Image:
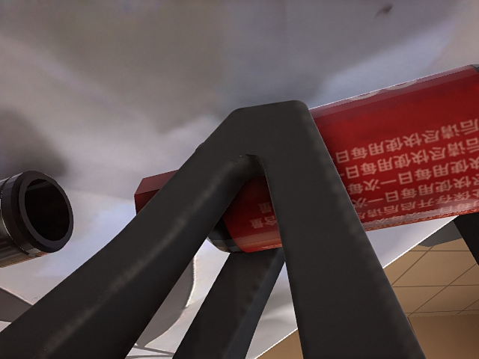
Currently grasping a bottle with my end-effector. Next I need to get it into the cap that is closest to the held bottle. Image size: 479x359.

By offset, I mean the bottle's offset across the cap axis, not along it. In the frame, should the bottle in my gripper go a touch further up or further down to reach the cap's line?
up
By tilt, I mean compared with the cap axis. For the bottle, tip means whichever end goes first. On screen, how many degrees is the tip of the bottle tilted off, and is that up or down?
4°, up
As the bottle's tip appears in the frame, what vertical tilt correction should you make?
Tip tilted down
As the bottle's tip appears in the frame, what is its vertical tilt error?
Tip tilted up
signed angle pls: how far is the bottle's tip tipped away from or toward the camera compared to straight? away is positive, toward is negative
+8°
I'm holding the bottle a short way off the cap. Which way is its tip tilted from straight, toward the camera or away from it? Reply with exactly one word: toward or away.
away
